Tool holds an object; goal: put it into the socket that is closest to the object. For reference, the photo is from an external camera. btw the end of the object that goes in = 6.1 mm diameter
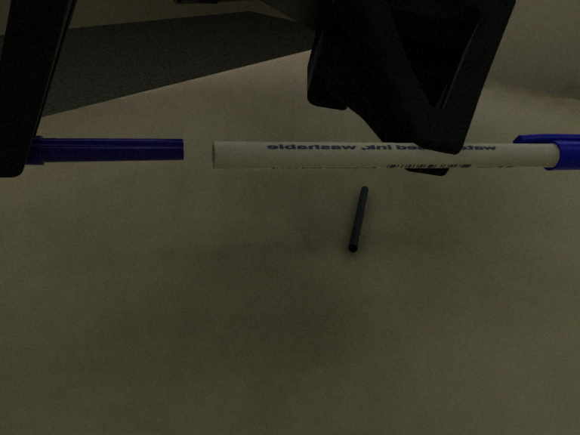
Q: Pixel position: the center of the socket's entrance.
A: (213, 155)
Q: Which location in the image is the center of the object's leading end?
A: (183, 149)
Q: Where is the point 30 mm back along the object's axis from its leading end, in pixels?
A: (68, 150)
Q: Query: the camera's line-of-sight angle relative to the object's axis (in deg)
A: 86°
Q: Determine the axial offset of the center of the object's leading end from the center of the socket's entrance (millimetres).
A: 8.9 mm
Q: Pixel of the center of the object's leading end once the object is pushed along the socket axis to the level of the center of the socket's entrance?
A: (214, 149)
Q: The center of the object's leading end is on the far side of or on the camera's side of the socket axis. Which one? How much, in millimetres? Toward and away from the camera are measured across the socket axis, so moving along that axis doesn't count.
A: Can't tell exactly from this view: somewhere between 11.0 mm to the camera's side and 1.0 mm to the camera's side. I'd look again from closer, or from another side.
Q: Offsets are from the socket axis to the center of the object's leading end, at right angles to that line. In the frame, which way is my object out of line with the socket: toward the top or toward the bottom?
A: top
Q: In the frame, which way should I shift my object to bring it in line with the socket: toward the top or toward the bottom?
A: bottom
